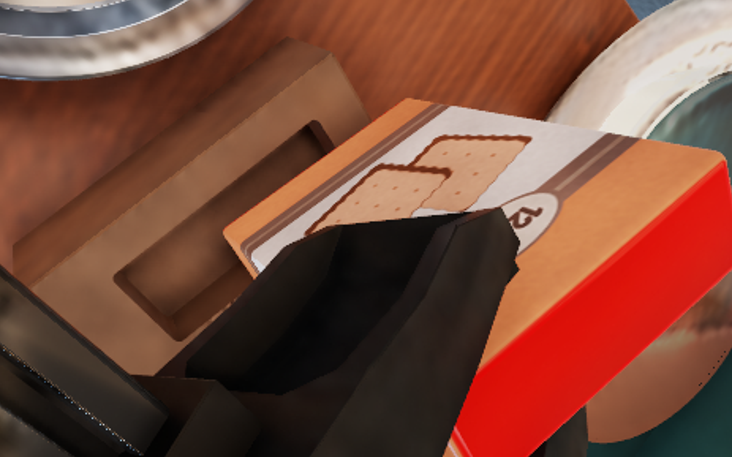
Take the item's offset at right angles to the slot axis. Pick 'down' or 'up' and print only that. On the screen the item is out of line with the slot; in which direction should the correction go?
down
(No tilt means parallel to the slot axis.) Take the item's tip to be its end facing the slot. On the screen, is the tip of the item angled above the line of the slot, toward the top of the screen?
No
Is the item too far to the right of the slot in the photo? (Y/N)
Y
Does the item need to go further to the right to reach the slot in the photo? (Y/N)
N
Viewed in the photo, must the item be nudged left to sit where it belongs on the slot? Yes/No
Yes
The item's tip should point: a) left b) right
b
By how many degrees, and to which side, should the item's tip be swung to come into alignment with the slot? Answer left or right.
3 degrees, right
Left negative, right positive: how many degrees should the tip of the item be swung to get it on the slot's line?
3°
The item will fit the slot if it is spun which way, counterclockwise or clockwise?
counterclockwise
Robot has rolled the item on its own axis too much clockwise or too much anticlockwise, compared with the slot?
clockwise
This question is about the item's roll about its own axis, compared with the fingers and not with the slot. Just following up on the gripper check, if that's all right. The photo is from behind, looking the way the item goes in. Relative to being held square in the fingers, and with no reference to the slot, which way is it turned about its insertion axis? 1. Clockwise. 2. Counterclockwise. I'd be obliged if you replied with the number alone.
1
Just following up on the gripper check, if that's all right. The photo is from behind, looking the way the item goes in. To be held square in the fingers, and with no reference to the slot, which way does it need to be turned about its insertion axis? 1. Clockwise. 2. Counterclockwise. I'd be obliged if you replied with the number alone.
2
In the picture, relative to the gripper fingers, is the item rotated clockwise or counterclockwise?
It's rotated clockwise.
